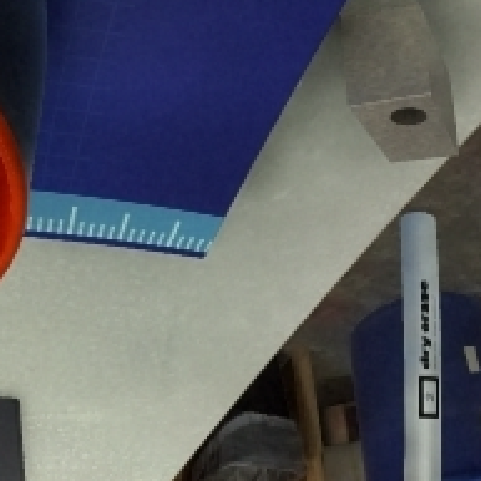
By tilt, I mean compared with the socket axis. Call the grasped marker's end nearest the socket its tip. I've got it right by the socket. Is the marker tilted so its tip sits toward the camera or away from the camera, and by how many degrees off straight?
Tip away from the camera, 5°
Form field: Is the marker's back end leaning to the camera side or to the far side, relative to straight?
The back end leans 5° to the camera side.
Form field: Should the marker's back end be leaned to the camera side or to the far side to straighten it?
The back end should be leaned 5° to the far side.
